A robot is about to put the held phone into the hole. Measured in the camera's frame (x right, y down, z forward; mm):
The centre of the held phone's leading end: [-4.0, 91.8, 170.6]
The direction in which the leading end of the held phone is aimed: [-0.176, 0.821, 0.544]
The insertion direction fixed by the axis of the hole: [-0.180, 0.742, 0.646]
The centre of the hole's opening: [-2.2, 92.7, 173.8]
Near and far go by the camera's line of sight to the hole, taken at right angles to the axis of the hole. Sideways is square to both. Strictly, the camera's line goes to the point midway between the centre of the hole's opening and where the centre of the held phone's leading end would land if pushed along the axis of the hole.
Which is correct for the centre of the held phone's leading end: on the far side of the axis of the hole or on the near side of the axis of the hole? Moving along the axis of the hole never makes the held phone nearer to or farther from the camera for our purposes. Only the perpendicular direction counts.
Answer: near side
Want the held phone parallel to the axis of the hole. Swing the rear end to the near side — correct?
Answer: yes
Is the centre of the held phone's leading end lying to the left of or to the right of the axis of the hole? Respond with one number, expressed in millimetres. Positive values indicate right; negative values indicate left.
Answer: -1.4
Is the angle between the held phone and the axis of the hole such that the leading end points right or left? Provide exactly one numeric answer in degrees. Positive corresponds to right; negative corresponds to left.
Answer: 3
